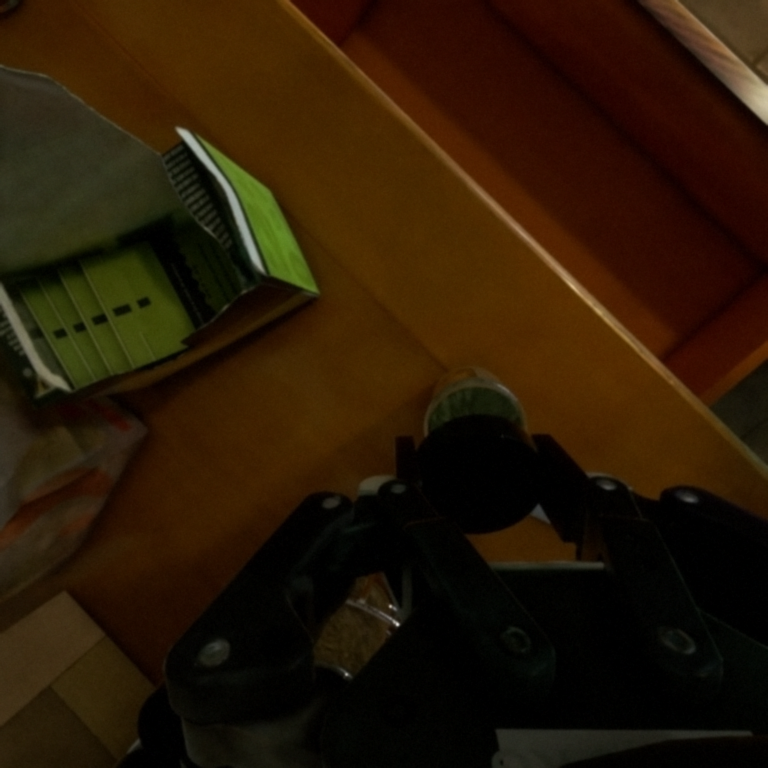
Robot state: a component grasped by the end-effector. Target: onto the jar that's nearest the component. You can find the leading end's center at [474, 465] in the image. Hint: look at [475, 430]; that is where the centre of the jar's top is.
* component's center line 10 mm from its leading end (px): [479, 484]
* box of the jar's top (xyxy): [430, 386, 522, 474]
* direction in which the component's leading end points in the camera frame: [0.01, -0.48, 0.88]
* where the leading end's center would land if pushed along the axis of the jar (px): [472, 450]
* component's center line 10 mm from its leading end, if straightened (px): [475, 474]
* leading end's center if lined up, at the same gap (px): [478, 443]
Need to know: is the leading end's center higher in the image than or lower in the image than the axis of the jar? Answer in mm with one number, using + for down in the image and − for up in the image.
8
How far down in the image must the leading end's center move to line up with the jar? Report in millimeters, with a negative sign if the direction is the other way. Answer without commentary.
-8
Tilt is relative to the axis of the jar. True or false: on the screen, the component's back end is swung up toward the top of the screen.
False
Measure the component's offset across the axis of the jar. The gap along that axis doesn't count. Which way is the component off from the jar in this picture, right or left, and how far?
Left, 1 mm
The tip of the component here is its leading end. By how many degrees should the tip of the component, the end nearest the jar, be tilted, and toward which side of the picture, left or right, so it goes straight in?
8° to the right
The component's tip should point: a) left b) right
b
